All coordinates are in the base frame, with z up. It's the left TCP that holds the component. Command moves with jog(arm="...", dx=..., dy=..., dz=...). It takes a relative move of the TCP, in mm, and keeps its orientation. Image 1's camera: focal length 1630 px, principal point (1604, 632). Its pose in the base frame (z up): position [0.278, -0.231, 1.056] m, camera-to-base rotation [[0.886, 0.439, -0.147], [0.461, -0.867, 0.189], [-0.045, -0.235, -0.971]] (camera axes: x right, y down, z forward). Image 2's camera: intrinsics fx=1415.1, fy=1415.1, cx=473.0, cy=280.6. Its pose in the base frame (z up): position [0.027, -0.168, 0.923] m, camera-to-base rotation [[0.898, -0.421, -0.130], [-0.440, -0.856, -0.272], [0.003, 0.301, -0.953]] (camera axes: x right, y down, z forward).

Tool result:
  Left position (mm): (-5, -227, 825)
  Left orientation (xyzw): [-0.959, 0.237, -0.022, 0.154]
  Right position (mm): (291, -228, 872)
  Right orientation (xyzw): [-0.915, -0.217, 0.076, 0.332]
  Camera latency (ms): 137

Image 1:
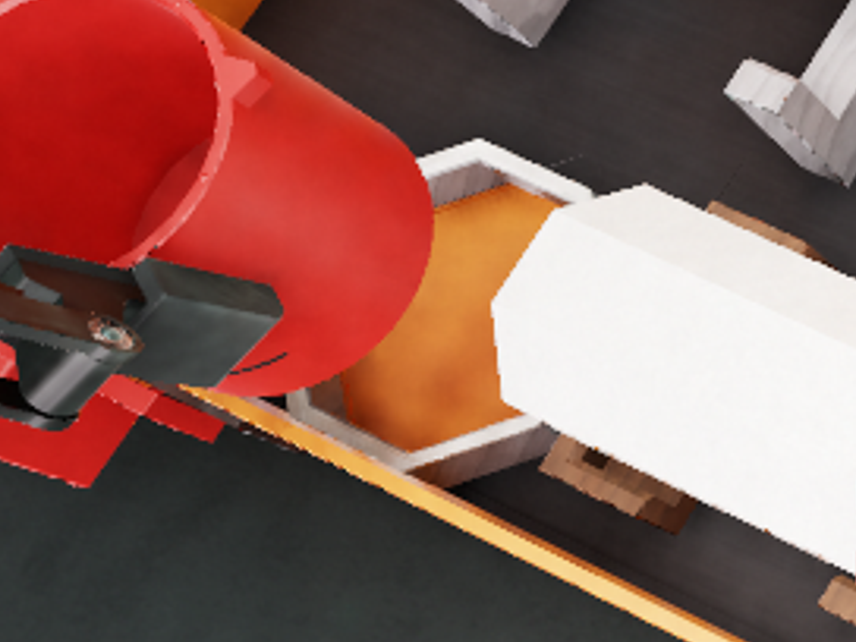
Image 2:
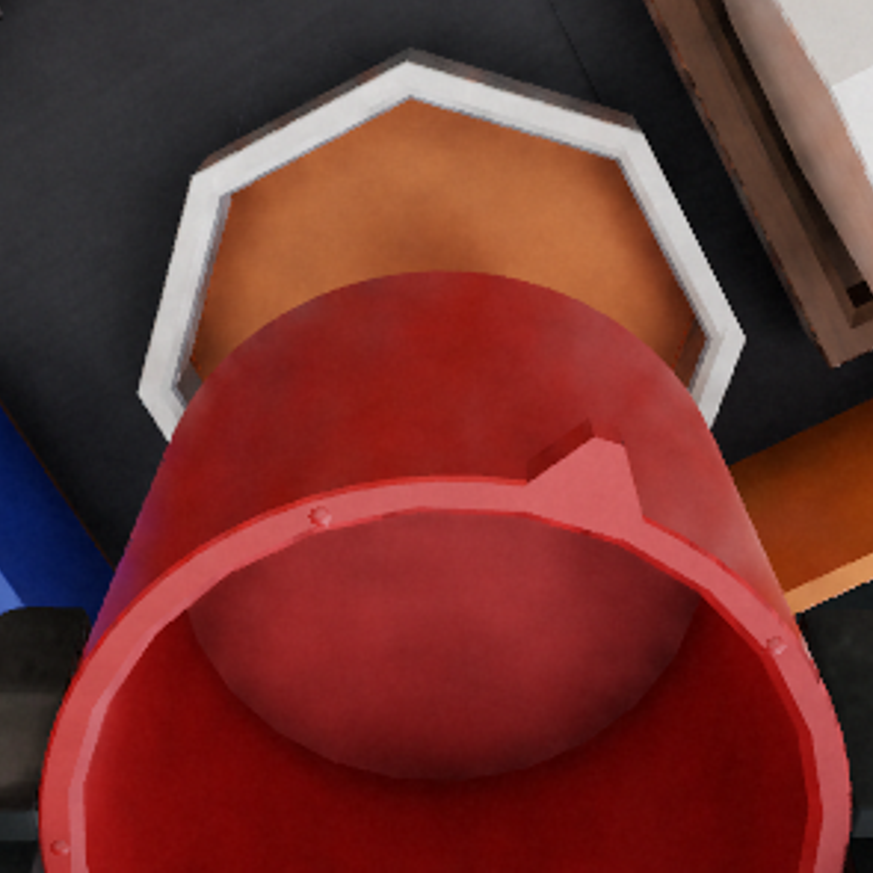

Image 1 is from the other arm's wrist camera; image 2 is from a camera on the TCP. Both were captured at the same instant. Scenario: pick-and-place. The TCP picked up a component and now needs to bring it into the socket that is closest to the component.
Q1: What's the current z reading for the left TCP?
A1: 825
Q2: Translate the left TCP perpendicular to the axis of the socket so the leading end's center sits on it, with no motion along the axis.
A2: jog(arm="left", dx=2, dy=6, dz=0)
